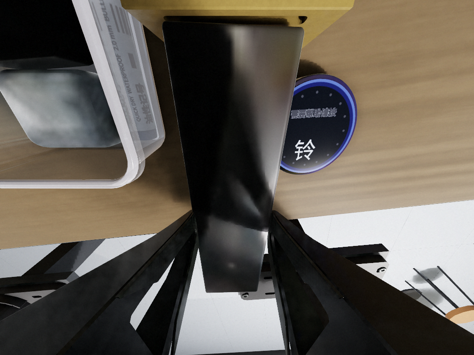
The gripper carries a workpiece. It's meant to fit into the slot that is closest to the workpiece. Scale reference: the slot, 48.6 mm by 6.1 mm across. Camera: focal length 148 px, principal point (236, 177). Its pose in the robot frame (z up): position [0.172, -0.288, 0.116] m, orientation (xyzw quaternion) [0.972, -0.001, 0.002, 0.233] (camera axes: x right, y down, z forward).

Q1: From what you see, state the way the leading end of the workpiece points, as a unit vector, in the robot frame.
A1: [0.02, 1.00, 0.04]
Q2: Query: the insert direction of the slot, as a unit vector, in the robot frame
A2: [0.00, 1.00, 0.00]
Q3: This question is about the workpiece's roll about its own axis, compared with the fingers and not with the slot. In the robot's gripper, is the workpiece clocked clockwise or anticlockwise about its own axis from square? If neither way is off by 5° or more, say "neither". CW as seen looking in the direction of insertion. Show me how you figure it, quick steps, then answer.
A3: Across its leading end, its midline runs from (162, 21) to (303, 28)
Square in the fingers, that would run from (163, 22) to (304, 27)
So it's rolled about 1° clockwise
=> neither
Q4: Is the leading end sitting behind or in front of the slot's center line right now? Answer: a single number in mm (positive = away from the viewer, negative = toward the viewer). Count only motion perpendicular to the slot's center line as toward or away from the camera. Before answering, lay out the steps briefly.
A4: Leading end at (234, 25), slot at (235, 20)
Gap along the axis ≈ 2.3 mm
Pushed straight in, it lands at (234, 15)
Its miss has a component of 4.7 px toward the viewer
Scale that way ≈ 1.5 px/mm
Offset = 4.7 / 1.5 = 3.1 mm
=> -3.1
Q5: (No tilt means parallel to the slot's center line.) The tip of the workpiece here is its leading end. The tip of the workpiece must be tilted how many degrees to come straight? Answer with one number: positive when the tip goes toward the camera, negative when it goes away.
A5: -2°
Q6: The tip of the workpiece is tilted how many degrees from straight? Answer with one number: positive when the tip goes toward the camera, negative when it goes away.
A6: +2°
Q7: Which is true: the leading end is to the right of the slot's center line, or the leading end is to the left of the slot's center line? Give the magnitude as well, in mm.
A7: Left, 0.4 mm
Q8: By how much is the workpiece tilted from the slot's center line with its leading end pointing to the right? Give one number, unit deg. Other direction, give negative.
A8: 1
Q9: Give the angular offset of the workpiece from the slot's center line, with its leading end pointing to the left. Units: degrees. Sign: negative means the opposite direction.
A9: -1
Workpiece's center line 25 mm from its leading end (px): (233, 107)
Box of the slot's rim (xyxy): [161, 15, 309, 24]
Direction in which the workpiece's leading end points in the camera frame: [0.02, -0.87, -0.49]
